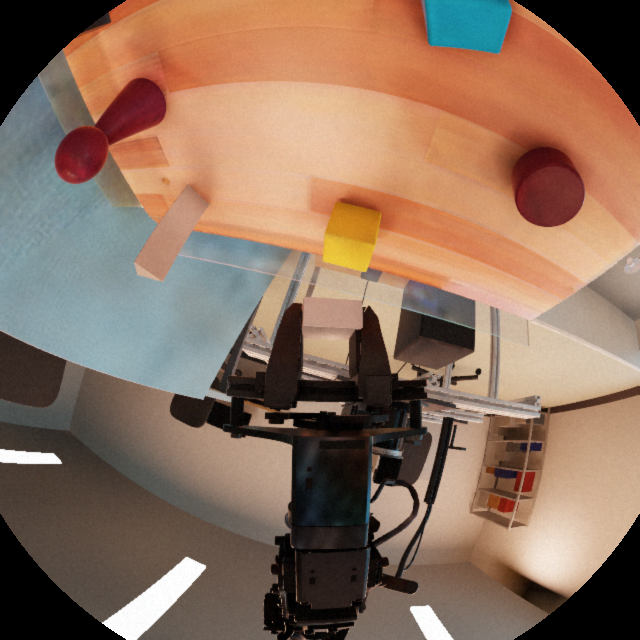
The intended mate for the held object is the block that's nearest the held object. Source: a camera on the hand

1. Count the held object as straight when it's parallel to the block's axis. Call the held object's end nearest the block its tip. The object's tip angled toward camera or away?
toward

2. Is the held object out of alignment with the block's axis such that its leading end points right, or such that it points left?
Left

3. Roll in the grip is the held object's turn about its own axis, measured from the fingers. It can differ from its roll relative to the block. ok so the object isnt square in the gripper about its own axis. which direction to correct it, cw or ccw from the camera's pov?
ccw

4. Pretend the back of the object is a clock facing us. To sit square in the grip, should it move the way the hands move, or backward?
It should move backward, 6°.

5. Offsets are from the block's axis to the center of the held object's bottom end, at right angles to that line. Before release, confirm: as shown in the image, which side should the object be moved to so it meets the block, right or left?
Right

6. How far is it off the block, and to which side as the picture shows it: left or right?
1.7 mm to the left

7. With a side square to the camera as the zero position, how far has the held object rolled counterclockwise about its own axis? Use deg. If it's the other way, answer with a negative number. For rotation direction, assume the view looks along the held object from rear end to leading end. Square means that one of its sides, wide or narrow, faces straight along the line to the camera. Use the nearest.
-9

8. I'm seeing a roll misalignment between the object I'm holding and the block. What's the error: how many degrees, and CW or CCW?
6° CW

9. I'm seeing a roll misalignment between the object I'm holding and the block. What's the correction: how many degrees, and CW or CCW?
6° CCW

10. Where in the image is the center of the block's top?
(346, 254)

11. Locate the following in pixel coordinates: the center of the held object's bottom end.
(328, 307)

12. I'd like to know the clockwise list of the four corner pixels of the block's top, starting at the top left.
(324, 232), (375, 245), (366, 273), (321, 262)

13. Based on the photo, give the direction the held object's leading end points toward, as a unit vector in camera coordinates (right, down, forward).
[0.02, -0.96, 0.27]

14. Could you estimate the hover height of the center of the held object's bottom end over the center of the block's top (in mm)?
37.3 mm

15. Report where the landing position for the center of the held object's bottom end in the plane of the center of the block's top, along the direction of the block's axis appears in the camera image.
(343, 253)

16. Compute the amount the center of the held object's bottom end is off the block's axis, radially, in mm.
1.7 mm
